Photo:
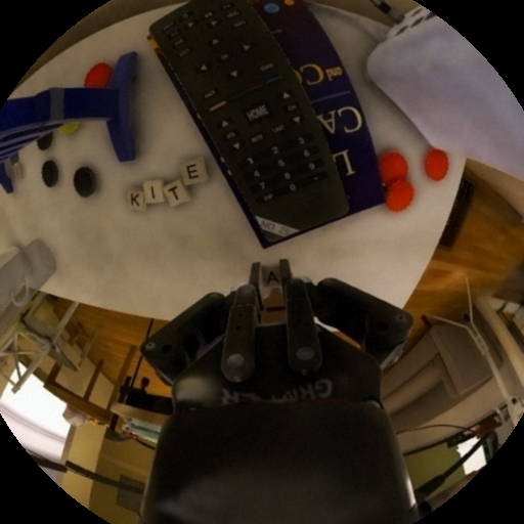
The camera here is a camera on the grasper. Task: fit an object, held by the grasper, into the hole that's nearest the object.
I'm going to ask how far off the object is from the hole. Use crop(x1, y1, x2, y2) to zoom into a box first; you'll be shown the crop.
crop(230, 250, 340, 360)
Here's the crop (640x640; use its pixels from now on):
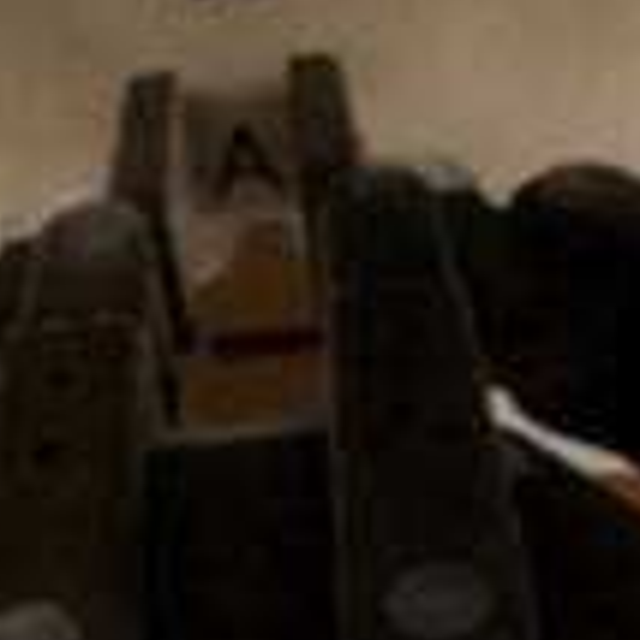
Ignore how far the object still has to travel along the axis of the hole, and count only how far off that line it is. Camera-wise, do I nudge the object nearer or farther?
farther
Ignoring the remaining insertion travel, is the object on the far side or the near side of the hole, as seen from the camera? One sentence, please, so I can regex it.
It is on the near side.
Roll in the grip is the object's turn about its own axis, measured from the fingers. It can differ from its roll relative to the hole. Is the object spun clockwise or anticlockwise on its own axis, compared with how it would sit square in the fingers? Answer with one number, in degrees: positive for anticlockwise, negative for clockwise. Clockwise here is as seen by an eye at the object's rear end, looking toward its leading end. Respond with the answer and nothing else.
0
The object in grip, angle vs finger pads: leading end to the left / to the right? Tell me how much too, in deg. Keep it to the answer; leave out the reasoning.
0°
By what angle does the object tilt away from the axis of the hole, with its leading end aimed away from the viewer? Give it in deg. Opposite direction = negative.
-7
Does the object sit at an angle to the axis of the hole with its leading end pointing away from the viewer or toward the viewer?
Toward
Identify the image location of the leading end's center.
(253, 207)
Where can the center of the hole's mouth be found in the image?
(270, 342)
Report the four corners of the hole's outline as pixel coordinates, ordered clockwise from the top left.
(208, 335), (331, 323), (333, 349), (209, 361)
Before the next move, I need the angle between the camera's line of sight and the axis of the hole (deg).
43°
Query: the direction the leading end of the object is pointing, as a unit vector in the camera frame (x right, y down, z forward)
[0.15, 0.88, 0.45]
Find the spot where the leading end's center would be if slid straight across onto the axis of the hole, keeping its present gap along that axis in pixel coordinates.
(249, 188)
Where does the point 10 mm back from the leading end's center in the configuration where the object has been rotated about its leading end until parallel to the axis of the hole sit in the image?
(246, 153)
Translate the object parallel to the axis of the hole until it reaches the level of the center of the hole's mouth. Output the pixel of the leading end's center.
(274, 362)
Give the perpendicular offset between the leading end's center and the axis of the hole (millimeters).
4.4 mm
